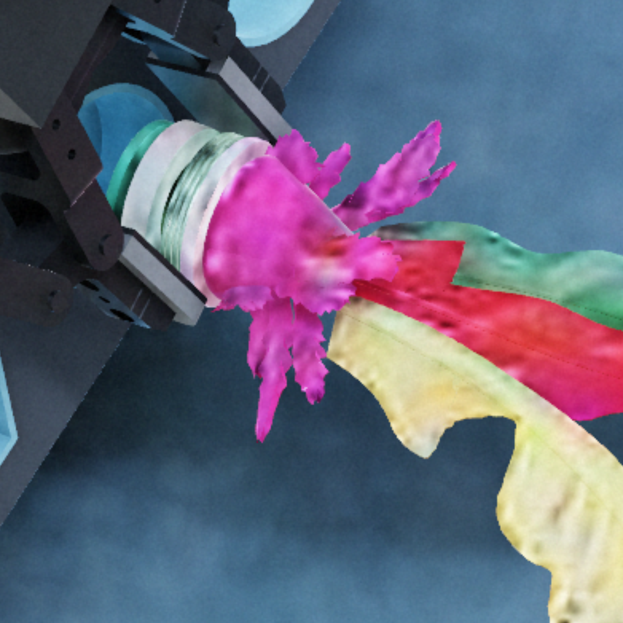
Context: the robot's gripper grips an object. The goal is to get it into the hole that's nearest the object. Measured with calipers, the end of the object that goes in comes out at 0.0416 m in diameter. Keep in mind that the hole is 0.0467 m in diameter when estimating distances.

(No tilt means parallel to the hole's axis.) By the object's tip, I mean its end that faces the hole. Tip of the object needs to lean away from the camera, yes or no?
Yes
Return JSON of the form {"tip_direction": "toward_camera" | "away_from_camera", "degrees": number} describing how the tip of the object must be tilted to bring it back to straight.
{"tip_direction": "away_from_camera", "degrees": 15.9}
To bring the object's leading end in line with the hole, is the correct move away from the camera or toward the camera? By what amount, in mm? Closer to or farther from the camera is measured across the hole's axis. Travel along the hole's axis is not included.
toward, 1 mm
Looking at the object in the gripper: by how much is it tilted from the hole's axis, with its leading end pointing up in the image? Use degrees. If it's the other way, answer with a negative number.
0.5
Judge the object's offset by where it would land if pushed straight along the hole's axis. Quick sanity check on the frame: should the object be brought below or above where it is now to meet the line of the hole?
Below
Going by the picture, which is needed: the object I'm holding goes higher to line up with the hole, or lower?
lower
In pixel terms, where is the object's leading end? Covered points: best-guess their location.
(141, 187)
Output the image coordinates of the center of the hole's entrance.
(106, 186)
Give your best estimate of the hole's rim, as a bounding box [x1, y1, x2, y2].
[34, 92, 175, 279]
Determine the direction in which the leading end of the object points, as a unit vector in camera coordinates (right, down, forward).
[-0.88, -0.35, 0.33]
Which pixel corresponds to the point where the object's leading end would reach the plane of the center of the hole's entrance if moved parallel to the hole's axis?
(112, 176)
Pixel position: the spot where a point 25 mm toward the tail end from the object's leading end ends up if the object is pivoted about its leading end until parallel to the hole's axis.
(216, 215)
